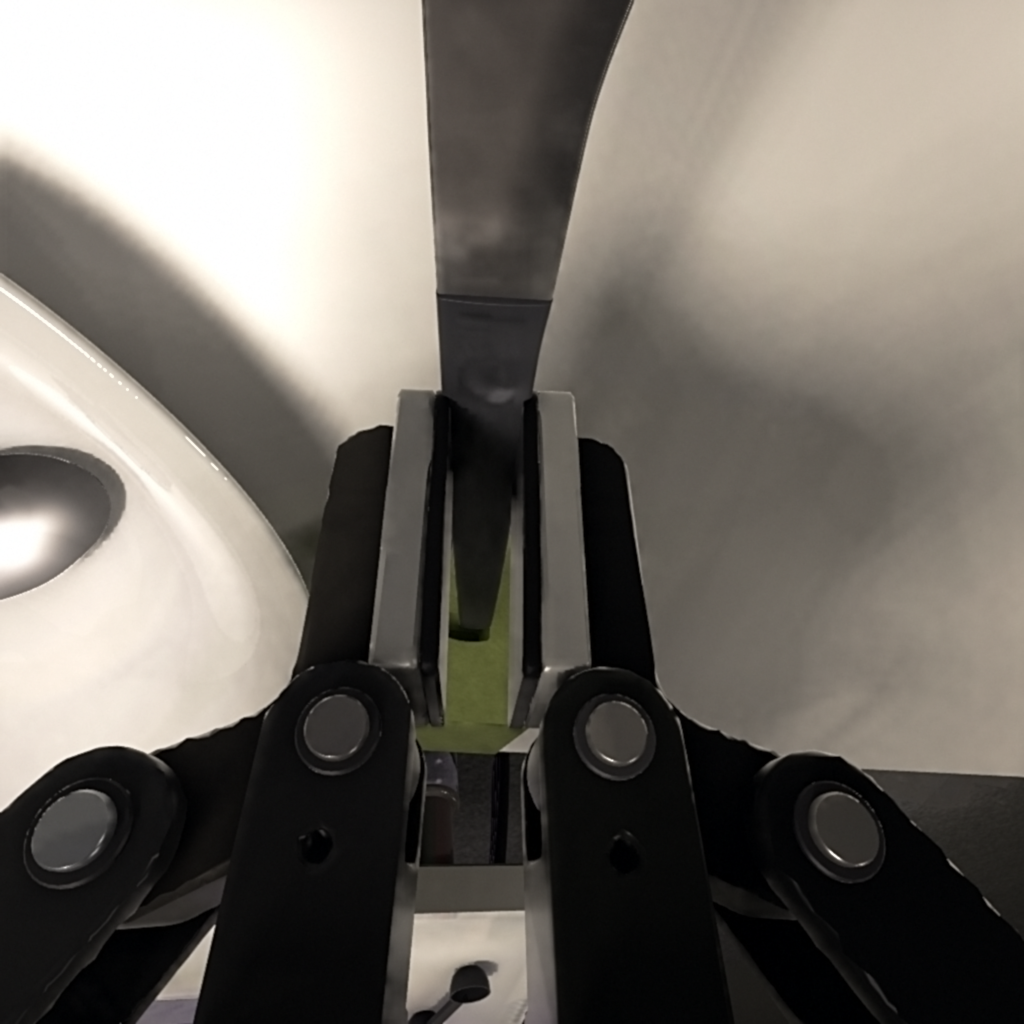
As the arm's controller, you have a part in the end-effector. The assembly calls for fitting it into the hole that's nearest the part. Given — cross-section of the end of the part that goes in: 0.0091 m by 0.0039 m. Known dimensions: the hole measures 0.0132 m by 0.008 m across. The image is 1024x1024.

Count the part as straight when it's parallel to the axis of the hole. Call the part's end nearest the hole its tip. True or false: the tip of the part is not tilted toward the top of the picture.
False

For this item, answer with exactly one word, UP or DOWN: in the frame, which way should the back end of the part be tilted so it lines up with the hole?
UP

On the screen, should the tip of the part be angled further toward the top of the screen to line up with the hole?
No

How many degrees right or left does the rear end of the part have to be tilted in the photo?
13° right.

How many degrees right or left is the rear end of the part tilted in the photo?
13° left.

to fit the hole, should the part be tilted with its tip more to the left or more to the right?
left

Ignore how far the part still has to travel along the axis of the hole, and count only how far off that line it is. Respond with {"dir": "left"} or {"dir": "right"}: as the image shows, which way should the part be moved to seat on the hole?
{"dir": "left"}
